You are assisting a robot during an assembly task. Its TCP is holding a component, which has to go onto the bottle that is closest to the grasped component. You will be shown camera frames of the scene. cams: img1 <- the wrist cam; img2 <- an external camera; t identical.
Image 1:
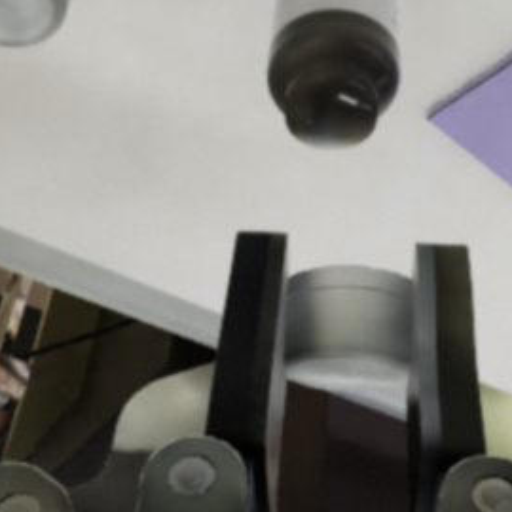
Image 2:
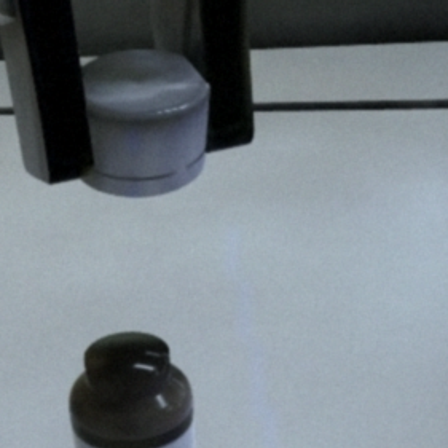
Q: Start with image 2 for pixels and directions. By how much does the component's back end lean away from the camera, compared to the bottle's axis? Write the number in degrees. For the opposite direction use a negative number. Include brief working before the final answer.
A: If it were straight, the component would be seen about 71° from end-on
It's seen about 57° from end-on
Its back end leans 71 - 57 = 14° nearer to the camera, so its leading end points further from the camera
Answer: -14
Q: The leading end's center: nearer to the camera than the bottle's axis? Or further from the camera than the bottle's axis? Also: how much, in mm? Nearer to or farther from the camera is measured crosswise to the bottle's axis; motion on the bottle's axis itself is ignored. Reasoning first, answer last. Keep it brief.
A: Image 2: leading end at [138, 159], bottle at [126, 353]
Image 1: leading end at [351, 290], bottle at [330, 118]
Let g be the gap along the axis, d the offset away from image 2's camera, and s the offset to the right in image 2
s ≈ 4.5 mm
In image 2 it looks 30.9 mm out along the axis: 0.84 g + 0.54 d - 0.01 s = 30.9
In image 1 it looks 25.6 mm out along the axis: 0.7 g - 0.69 d + 0.17 s = 25.6
Solving: g = 36.3 mm, d = 0.8 mm
Answer: Further, 0.8 mm
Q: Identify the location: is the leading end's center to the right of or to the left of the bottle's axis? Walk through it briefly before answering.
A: Leading end at [138, 159], bottle at [126, 353]
Gap along the axis ≈ 36.1 mm
Pushed straight on, it lands at [150, 349]
Its miss has a component of 24.3 px to the right
Scale that way ≈ 5.38 px/mm
Offset = 24.3 / 5.38 = 4.5 mm
Answer: Right
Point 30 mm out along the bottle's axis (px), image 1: [323, 255]
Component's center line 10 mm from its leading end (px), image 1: [349, 353]
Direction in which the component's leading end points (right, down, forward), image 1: [0.08, -0.94, 0.33]
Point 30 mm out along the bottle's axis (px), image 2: [113, 200]
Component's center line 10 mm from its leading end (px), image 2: [138, 102]
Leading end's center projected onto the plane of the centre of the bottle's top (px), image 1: [357, 120]
